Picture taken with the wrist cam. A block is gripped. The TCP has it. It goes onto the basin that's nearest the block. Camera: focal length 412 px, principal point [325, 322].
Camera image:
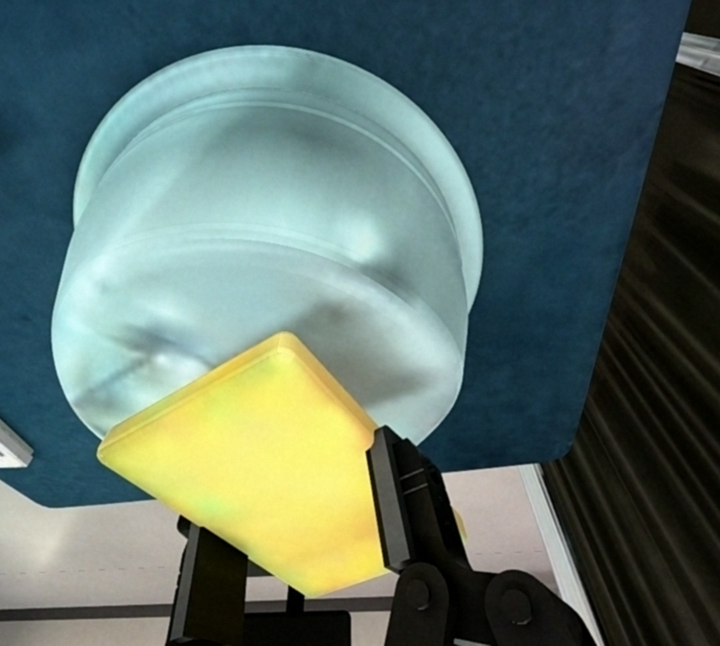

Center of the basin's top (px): [256, 413]
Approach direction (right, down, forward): [0.04, -0.66, 0.75]
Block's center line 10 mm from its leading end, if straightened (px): [297, 503]
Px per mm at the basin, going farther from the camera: 1.3

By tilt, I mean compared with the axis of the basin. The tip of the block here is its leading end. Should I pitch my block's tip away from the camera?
No.

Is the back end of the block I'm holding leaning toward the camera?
Yes.
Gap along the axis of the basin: 44 mm
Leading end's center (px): [299, 474]
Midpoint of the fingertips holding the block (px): [299, 486]

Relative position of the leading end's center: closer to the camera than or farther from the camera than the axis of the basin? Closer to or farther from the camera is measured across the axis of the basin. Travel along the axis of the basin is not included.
Closer

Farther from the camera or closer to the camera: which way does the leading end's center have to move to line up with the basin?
Farther
